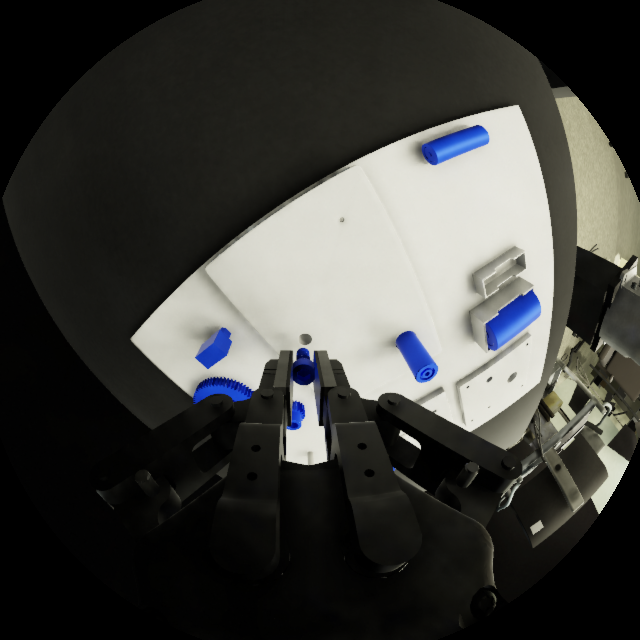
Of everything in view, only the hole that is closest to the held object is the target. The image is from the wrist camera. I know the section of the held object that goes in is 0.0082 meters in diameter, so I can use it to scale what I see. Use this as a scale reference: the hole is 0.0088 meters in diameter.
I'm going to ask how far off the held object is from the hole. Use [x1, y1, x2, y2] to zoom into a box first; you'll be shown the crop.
[240, 300, 340, 400]
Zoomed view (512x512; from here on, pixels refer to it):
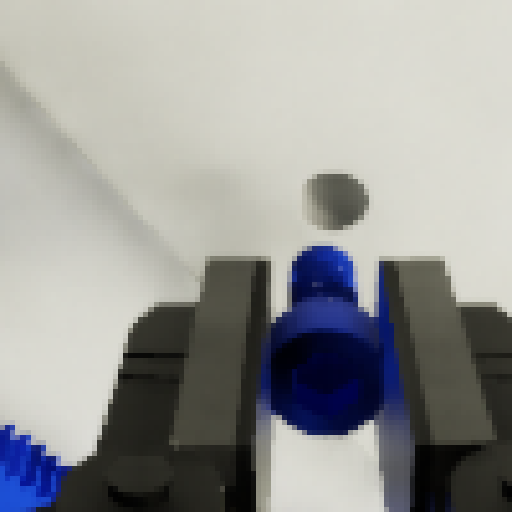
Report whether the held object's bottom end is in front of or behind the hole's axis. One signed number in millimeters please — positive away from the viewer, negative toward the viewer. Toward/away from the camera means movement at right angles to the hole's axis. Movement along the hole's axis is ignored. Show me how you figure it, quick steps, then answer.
Leading end at (322, 274), hole at (332, 202)
Gap along the axis ≈ 10.8 mm
Pushed straight in, it lands at (320, 223)
Its miss has a component of 19.8 px away from the viewer
Scale that way ≈ 6.33 px/mm
Offset = 19.8 / 6.33 = 3.1 mm
So: 3.1
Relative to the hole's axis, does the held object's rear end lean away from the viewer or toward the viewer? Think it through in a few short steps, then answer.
If it were straight, the held object would be seen about 38° from end-on
It's seen about 23° from end-on
Its rear end leans 38 - 23 = 15° toward the viewer, so its leading end points away from the viewer
So: Toward
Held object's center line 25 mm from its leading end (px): (325, 369)
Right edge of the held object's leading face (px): (356, 272)
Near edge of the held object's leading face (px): (321, 243)
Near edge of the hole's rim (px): (331, 173)
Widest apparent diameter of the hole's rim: 70 px
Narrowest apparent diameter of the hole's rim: 57 px
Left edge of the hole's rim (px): (297, 204)
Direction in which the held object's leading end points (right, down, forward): [-0.08, -0.26, 0.96]
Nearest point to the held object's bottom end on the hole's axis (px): (334, 253)
